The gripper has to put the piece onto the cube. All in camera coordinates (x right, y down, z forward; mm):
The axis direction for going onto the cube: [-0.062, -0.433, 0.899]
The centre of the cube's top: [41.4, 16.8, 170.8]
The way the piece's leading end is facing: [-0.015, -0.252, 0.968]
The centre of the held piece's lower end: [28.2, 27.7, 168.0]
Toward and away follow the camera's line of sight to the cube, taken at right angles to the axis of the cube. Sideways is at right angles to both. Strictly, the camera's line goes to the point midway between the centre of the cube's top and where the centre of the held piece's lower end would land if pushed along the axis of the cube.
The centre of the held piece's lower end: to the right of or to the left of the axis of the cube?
left
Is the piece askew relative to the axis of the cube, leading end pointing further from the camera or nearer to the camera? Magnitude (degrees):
further, 11°
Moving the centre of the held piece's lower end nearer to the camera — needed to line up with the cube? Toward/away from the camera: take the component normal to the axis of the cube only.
yes
